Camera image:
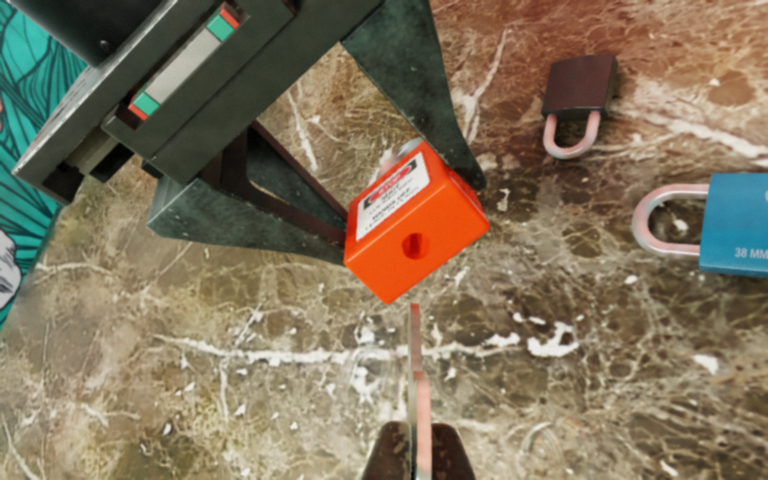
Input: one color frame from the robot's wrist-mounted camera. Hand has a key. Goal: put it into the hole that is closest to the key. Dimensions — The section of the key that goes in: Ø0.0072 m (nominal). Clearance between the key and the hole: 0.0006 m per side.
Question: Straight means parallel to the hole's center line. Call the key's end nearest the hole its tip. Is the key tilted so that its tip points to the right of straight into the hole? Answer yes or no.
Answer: yes
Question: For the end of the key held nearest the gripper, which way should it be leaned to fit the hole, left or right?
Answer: right
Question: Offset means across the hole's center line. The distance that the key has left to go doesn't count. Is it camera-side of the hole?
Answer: No.
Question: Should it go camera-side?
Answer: Yes.
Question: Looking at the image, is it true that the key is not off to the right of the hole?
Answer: Yes
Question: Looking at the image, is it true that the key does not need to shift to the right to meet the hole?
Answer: No
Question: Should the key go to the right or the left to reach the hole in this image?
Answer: The right
